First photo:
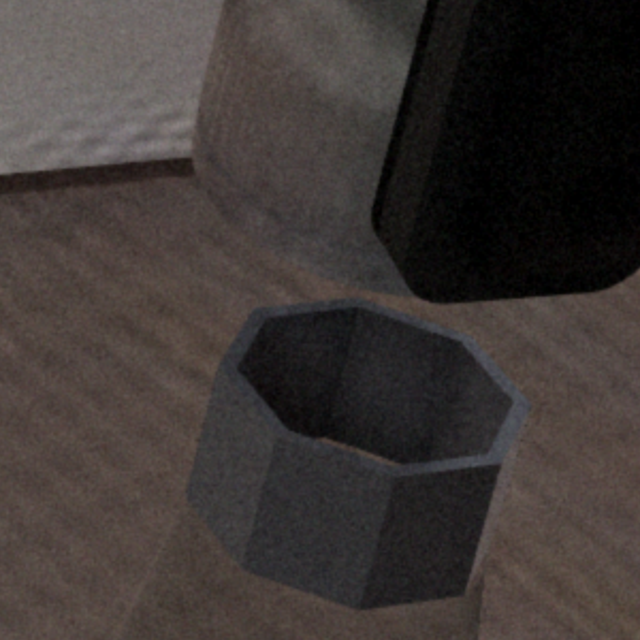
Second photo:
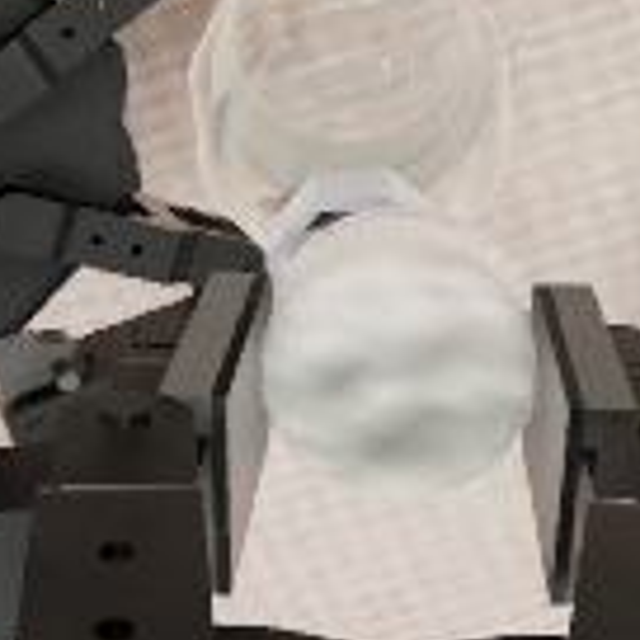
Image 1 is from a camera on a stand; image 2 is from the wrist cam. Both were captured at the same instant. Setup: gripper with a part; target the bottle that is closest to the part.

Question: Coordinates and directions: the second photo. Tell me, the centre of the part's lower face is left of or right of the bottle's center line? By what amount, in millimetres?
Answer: 5.0 mm right
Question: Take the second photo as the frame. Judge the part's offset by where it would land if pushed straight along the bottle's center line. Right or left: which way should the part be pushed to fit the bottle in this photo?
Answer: It should be pushed to the left.
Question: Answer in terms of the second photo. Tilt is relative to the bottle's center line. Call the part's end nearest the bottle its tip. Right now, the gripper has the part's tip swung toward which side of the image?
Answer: Right
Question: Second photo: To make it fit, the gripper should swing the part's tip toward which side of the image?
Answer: Left
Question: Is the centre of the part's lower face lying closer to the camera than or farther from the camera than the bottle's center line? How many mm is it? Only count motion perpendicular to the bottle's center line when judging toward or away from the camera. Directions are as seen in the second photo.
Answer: 1.1 mm closer
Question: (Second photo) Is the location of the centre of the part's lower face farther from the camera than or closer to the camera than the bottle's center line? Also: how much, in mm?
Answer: 1.1 mm closer
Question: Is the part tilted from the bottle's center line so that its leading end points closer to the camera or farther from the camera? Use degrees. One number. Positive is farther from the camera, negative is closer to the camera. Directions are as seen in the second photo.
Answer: 2.2
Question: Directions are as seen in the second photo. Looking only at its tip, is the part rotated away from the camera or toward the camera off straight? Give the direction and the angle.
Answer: Away from the camera, 2.2°
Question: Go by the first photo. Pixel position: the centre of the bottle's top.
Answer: (375, 385)
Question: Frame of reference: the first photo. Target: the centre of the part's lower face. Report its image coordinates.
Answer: (381, 180)
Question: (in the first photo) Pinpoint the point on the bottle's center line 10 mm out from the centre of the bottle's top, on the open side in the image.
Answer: (403, 283)
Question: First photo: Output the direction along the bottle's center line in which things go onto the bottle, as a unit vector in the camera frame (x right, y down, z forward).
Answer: [-0.24, 0.82, 0.53]
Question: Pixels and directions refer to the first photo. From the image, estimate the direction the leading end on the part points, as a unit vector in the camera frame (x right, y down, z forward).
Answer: [-0.23, 0.78, 0.58]
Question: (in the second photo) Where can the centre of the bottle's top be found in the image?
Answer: (358, 283)
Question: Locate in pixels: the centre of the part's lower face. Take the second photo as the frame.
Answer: (400, 326)
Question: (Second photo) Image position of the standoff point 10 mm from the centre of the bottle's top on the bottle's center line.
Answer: (359, 314)
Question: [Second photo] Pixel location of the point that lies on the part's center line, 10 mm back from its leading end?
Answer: (399, 359)
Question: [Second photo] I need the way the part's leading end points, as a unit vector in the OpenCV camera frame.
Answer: [0.00, -0.27, 0.96]
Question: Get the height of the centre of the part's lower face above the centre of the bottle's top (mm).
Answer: 16.8
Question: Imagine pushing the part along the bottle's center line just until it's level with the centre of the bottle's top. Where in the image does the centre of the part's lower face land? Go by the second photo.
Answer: (395, 274)
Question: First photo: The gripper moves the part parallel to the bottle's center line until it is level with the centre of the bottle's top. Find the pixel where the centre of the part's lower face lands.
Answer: (335, 352)
